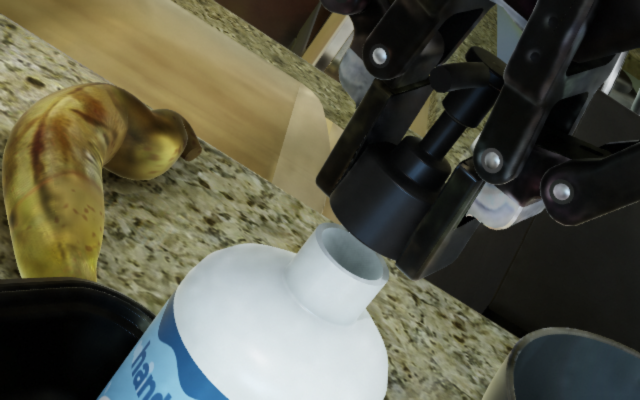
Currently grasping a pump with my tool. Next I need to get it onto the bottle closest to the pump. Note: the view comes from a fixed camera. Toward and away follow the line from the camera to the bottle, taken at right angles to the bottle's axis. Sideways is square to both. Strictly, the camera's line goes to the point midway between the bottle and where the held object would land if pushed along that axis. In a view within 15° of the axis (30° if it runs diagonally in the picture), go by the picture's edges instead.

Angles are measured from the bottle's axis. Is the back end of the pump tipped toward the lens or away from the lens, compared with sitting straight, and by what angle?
Away from the lens, 4°

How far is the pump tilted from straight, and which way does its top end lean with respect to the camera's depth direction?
4 degrees, top end away from the camera

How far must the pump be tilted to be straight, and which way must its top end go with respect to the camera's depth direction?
4 degrees, top end toward the camera

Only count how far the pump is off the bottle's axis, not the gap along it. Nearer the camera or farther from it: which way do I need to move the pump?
Farther from it.

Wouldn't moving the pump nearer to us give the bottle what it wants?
No
